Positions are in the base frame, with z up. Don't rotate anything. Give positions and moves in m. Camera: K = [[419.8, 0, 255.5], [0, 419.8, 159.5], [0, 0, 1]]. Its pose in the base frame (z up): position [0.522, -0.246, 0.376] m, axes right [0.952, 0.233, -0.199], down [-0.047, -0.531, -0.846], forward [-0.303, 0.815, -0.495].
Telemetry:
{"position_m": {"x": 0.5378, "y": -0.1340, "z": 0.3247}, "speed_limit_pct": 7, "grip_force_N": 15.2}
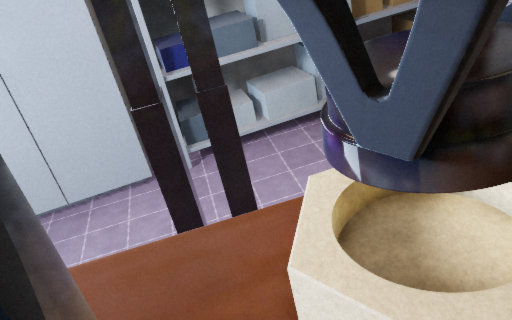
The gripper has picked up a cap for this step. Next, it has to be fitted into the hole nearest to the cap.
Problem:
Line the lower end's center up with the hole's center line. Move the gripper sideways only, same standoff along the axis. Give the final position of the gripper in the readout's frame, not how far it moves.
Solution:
{"x": 0.5380, "y": -0.1341, "z": 0.3247}
